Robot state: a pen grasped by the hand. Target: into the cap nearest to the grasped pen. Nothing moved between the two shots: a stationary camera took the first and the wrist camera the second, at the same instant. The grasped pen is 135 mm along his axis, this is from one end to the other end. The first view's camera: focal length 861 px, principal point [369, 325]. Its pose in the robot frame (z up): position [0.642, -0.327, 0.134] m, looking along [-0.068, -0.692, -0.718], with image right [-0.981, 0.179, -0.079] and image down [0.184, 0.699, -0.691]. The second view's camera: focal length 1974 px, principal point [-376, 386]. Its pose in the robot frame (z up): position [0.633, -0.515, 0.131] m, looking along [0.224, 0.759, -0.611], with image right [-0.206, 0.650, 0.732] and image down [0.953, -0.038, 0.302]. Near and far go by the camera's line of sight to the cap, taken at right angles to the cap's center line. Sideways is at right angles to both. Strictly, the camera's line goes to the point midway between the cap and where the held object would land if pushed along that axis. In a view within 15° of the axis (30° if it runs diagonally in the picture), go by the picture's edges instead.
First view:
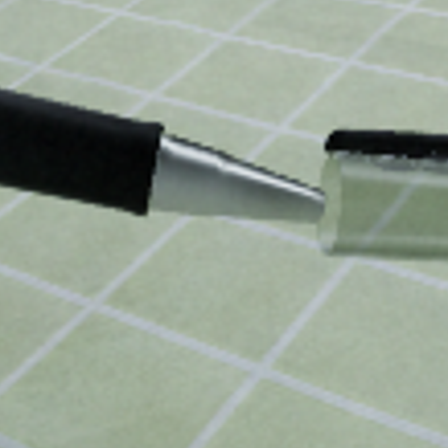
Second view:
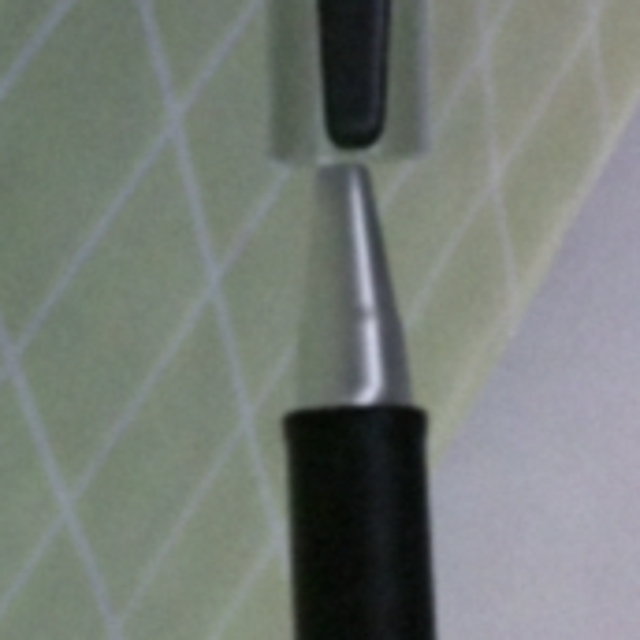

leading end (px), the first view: [322, 207]
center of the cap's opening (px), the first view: [328, 204]
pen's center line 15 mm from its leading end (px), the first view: [159, 172]
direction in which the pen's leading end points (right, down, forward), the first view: [0.95, 0.18, 0.24]
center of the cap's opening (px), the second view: [347, 160]
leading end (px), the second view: [341, 168]
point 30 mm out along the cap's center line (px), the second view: [352, 638]
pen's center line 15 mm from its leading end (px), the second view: [352, 406]
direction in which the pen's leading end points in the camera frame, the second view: [0.00, -0.99, 0.12]
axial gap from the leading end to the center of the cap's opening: 0.5 mm
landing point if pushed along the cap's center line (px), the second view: [341, 160]
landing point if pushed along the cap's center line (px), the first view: [327, 208]

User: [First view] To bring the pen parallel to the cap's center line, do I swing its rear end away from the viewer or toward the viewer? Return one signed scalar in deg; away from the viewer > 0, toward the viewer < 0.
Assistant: -3

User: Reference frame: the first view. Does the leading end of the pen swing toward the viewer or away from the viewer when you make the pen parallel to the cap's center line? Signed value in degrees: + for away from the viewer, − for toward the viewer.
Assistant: 3

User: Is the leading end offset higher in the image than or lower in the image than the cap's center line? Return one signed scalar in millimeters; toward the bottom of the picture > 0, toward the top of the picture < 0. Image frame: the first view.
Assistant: 0.3

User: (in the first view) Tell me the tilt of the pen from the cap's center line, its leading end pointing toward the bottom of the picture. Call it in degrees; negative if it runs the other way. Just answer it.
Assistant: 8

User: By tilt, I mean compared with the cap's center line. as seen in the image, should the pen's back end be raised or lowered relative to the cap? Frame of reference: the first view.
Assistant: it should be lowered.

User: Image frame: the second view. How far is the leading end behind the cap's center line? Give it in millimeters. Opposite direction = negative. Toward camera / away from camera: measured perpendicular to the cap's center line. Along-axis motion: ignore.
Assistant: 0.2

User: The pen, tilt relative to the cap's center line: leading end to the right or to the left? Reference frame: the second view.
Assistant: left

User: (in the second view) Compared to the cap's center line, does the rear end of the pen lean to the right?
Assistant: yes
